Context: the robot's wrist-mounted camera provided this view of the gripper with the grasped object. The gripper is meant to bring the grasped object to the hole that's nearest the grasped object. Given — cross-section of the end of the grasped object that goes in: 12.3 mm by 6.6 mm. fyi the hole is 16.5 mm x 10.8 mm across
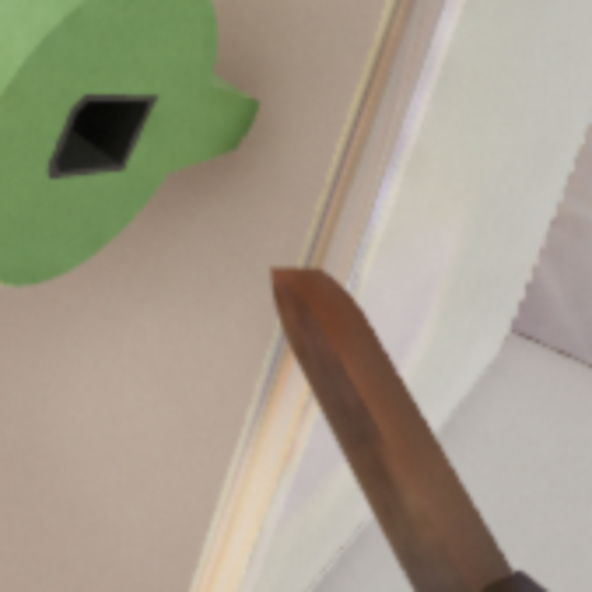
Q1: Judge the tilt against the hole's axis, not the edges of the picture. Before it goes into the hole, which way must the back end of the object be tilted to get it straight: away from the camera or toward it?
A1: The back end must be tilted 5° away from the camera.
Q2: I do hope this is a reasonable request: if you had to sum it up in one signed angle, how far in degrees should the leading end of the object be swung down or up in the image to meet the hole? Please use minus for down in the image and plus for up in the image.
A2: -27°
